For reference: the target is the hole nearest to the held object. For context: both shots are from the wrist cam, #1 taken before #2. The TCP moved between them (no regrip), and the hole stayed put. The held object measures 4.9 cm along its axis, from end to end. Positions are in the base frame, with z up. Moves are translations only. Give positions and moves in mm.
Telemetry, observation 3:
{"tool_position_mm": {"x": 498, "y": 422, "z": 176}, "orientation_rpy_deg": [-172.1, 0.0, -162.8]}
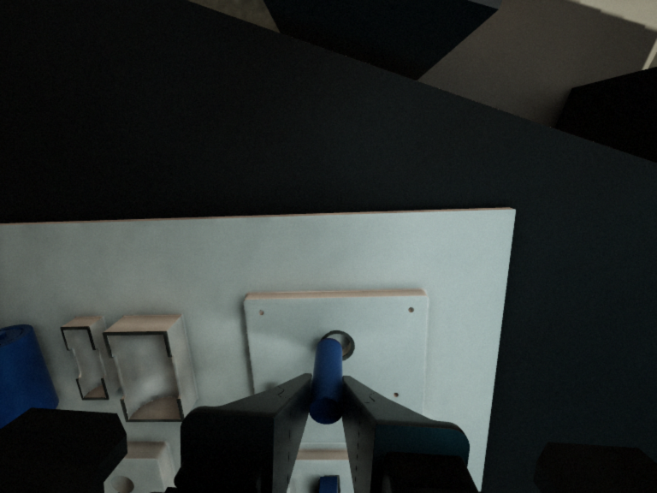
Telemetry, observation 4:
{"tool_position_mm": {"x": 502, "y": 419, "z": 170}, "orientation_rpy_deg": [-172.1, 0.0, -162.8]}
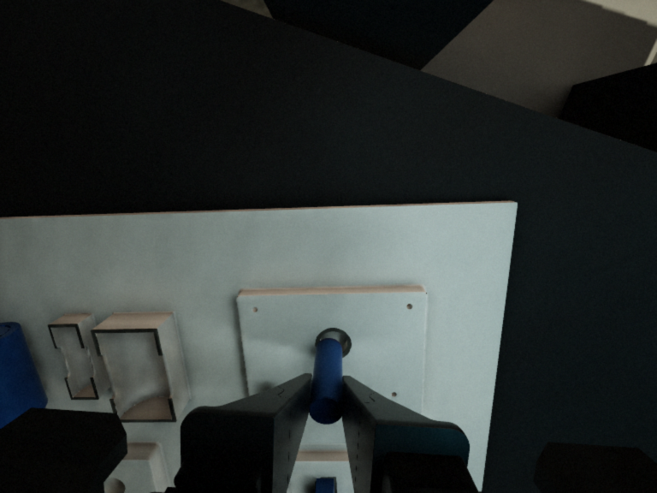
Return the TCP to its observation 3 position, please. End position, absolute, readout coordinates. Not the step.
{"x": 498, "y": 422, "z": 176}

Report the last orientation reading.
[-172.1, 0.0, -162.8]

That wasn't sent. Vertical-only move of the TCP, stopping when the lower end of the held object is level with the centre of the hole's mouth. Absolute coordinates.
{"x": 502, "y": 419, "z": 170}
